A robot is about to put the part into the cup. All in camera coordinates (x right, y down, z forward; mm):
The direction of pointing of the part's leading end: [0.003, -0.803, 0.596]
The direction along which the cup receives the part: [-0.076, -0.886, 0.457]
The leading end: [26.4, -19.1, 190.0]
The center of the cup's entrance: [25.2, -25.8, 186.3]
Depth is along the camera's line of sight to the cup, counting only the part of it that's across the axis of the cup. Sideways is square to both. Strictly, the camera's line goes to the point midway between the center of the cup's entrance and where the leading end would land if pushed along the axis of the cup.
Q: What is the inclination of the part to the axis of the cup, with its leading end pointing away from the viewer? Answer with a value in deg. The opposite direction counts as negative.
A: +10

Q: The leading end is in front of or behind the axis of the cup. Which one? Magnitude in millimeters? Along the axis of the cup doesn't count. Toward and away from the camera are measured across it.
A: 6.4 mm behind

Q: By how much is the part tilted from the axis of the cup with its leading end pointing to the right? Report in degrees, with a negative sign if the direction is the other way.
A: +2
